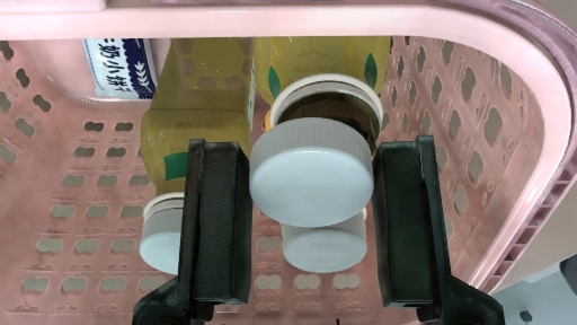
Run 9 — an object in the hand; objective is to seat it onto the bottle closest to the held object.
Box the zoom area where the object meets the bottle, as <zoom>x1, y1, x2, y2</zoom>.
<zoom>200, 20, 430, 250</zoom>
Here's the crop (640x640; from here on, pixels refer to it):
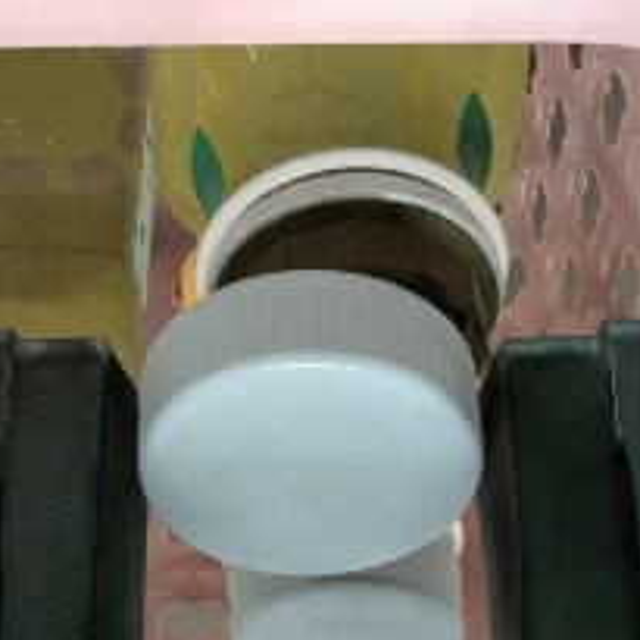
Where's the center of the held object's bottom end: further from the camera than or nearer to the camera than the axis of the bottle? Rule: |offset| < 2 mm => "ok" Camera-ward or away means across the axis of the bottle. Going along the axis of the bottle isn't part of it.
nearer
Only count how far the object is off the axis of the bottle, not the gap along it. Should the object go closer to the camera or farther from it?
Farther
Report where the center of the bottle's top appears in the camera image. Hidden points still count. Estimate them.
(358, 363)
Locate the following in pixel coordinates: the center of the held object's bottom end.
(307, 394)
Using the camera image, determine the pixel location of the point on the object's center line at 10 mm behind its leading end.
(309, 461)
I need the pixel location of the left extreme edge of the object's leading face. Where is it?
(141, 404)
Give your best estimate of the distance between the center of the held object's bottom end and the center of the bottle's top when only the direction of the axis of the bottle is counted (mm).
11.1 mm
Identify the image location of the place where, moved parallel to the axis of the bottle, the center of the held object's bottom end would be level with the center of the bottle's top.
(303, 327)
